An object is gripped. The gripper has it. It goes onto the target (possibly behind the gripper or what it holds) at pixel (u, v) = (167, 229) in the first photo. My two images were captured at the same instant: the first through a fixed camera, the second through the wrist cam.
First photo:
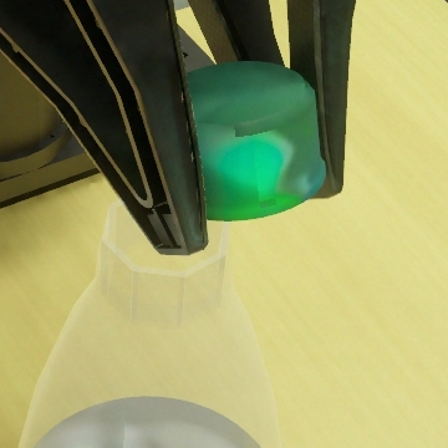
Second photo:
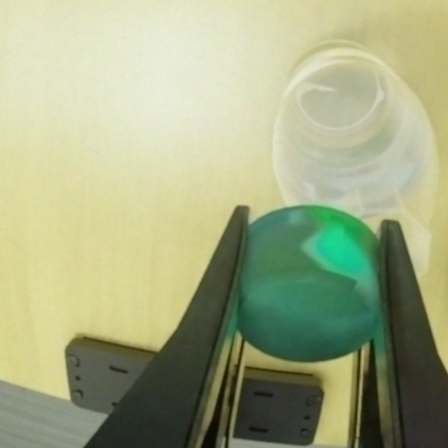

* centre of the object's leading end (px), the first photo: (242, 179)
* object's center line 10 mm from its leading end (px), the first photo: (237, 132)
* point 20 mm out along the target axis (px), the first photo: (173, 151)
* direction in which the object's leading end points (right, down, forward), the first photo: [0.07, 0.87, 0.49]
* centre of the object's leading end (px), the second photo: (308, 259)
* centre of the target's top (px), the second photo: (379, 254)
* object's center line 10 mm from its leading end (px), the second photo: (307, 293)
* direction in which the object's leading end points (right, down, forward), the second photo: [0.08, -0.49, 0.87]
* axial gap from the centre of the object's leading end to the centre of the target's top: 5.8 mm
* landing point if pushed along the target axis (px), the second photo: (309, 247)
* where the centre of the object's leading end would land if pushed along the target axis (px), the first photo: (240, 200)
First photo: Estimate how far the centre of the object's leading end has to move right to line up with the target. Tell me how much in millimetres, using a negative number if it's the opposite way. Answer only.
-13.3
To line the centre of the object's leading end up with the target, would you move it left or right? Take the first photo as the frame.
left
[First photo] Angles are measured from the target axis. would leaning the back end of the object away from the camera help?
no
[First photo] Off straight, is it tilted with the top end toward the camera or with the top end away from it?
Top away
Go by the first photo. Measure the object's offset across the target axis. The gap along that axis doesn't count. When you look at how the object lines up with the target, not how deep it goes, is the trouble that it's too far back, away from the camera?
Yes
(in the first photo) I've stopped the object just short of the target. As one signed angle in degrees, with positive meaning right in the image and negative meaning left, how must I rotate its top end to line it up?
11°
